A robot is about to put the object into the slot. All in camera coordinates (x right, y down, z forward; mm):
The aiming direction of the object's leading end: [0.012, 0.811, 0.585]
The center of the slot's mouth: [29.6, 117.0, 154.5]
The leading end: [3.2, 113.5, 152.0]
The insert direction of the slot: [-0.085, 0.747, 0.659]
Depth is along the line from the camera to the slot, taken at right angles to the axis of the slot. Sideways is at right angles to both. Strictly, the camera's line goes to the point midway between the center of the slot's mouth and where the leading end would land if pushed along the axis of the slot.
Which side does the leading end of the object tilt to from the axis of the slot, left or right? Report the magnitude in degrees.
8° right
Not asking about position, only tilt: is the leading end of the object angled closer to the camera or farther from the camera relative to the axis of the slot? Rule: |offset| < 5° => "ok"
ok
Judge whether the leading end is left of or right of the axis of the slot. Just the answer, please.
Left
